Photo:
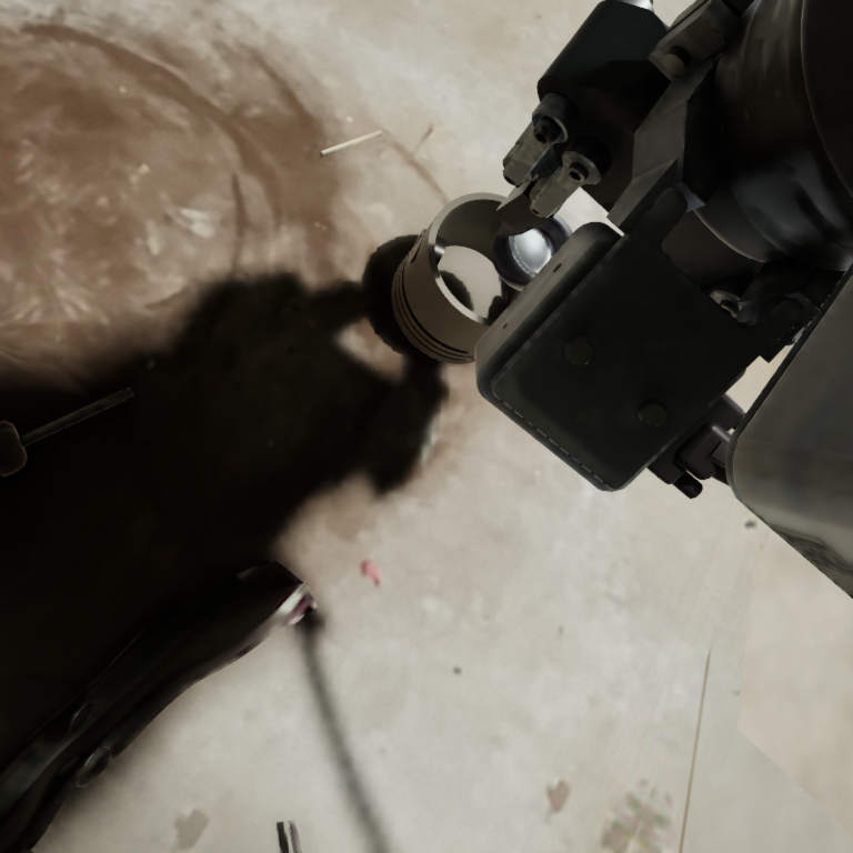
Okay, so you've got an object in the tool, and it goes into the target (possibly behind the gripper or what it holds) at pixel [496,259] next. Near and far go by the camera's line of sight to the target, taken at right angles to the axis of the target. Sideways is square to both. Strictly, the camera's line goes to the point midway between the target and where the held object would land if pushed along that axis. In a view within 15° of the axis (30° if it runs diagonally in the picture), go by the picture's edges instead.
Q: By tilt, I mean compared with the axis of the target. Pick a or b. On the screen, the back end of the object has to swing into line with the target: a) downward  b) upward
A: b
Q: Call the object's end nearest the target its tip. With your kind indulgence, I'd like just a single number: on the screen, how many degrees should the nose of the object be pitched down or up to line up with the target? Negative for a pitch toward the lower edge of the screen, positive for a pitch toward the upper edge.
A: -4°
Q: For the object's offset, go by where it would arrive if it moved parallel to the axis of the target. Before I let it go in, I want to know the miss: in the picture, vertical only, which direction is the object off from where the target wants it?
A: Down
